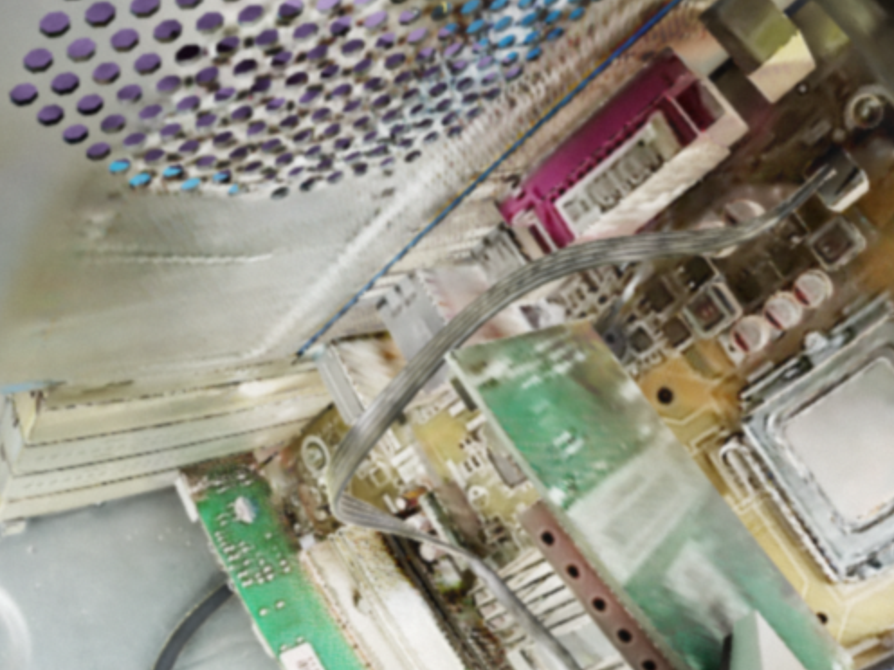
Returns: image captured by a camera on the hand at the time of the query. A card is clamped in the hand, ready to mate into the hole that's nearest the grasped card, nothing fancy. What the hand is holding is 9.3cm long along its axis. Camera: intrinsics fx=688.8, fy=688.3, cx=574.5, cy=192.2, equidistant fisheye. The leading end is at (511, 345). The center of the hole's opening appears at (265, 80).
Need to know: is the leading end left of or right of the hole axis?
Right
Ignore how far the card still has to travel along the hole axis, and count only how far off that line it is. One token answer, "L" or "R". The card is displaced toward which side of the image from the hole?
R
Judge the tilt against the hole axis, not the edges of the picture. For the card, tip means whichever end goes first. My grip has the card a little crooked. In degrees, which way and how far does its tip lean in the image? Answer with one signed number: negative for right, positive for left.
3°
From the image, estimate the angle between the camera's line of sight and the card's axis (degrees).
79°
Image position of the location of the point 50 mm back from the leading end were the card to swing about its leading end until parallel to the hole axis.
(670, 584)
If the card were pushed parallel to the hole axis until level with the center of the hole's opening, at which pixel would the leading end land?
(359, 86)
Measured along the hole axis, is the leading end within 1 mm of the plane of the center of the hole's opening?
No
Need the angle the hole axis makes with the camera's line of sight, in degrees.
50°
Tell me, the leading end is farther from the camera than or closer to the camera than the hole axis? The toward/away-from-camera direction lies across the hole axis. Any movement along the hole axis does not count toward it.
Farther
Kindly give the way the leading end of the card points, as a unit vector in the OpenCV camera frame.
[-0.58, -0.75, 0.32]
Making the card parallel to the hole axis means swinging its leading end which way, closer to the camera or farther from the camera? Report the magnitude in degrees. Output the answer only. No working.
Closer, 1°
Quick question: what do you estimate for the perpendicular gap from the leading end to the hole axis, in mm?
23 mm
